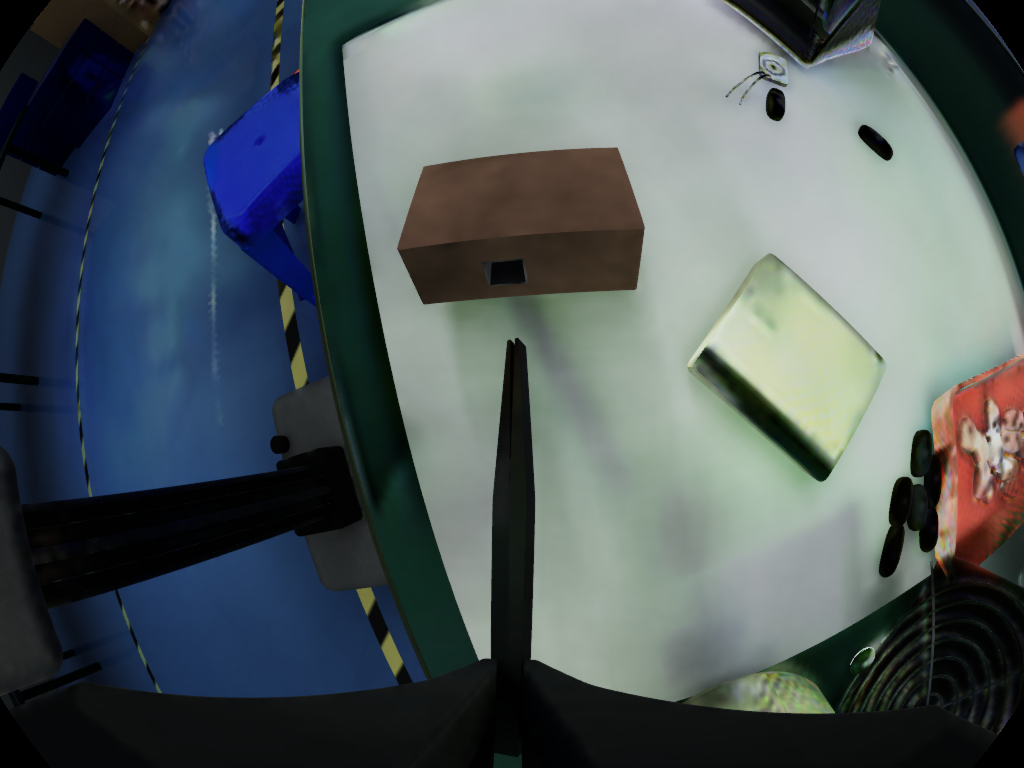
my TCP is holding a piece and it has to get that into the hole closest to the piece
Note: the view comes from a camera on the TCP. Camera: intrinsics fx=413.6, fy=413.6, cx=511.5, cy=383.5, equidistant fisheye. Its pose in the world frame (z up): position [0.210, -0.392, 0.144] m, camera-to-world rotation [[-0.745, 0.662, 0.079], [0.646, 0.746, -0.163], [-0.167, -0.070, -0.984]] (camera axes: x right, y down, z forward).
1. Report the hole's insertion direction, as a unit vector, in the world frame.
[-0.55, -0.72, -0.42]

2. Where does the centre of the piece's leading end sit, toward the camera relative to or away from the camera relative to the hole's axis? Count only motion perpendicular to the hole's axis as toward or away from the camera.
Toward

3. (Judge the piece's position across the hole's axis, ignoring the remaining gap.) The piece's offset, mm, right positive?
3.5 mm

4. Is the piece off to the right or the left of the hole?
It's off to the right.

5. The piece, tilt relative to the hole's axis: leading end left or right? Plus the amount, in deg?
Left, 0.1°

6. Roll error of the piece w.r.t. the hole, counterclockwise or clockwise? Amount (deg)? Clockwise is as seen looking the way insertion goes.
Counterclockwise, 16.9°

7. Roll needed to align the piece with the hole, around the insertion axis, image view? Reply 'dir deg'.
cw 16.9

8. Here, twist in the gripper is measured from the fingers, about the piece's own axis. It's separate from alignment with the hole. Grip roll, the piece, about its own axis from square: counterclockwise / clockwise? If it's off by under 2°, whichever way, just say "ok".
Counterclockwise

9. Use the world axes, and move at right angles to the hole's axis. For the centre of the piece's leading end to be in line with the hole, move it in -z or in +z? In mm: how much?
-z, 2.8 mm

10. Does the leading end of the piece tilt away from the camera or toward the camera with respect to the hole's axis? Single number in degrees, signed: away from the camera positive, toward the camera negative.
-5.2

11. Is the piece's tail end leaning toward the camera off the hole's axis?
No

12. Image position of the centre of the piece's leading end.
(516, 343)

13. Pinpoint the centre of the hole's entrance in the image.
(505, 272)

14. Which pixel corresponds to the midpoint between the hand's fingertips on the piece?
(509, 685)

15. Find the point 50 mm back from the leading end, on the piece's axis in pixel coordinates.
(512, 562)

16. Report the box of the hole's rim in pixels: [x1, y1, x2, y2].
[484, 259, 525, 285]

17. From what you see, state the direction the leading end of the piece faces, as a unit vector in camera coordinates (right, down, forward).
[0.02, -0.91, 0.41]

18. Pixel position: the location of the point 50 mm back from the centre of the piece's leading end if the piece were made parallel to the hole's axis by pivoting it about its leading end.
(512, 561)

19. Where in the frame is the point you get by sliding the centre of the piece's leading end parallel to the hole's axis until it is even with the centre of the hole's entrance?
(518, 263)
